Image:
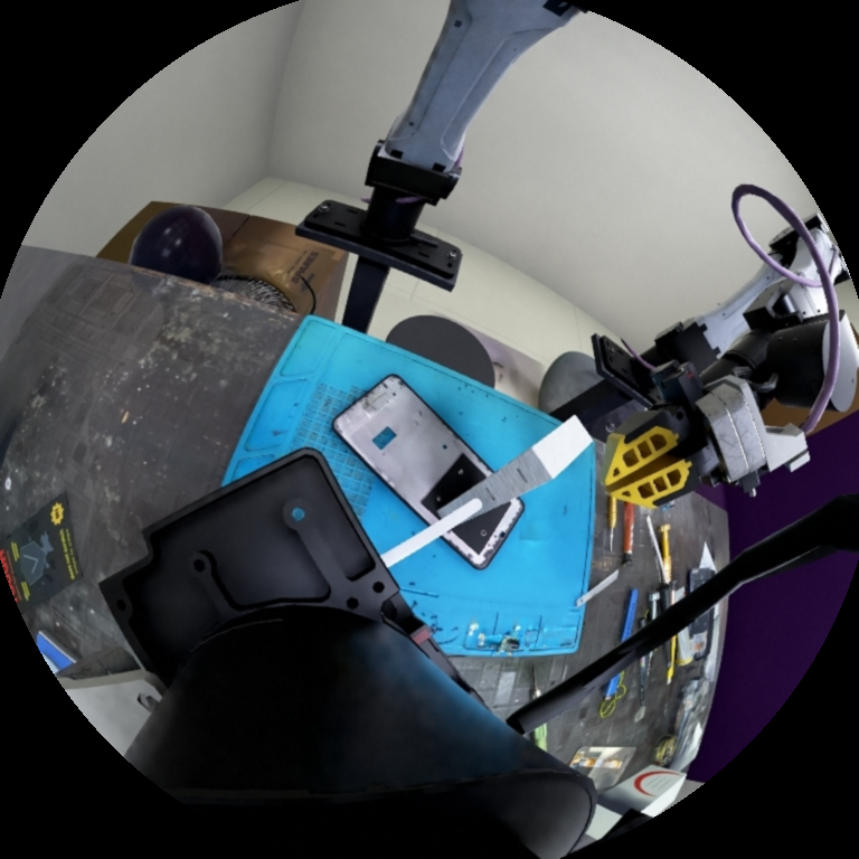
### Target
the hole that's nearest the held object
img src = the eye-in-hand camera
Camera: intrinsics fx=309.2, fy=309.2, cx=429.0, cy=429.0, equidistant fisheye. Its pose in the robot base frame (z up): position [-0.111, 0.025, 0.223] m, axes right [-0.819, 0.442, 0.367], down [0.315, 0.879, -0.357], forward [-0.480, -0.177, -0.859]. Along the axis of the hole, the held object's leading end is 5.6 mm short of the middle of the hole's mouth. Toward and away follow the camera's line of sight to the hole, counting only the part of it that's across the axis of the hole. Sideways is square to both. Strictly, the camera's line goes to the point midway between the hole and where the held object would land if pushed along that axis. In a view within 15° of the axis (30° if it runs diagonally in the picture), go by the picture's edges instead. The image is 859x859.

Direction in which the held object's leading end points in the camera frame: [0.83, -0.44, 0.34]
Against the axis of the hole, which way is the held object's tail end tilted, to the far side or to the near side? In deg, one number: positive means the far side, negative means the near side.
+10
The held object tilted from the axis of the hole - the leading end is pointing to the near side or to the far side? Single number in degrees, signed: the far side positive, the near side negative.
-10
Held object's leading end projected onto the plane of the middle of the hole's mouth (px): [487, 496]
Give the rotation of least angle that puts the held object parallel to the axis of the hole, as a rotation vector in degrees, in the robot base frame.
[1, -10, 0]
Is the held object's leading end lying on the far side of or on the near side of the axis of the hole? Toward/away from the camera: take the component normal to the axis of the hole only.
Far side
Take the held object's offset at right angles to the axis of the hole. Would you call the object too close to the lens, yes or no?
No
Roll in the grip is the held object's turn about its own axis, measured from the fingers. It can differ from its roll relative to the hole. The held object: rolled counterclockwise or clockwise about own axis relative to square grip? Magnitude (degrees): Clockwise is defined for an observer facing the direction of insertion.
Hard to tell from this view: somewhere between 21° clockwise and 17° counterclockwise. A closer look or another angle would help.
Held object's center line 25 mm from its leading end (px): [442, 526]
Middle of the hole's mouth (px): [490, 493]
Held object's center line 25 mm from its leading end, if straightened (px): [445, 526]
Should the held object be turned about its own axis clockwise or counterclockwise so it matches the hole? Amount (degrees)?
Hard to tell from this view: somewhere between 26° clockwise and 12° counterclockwise. I'd look again from closer, or from another side.
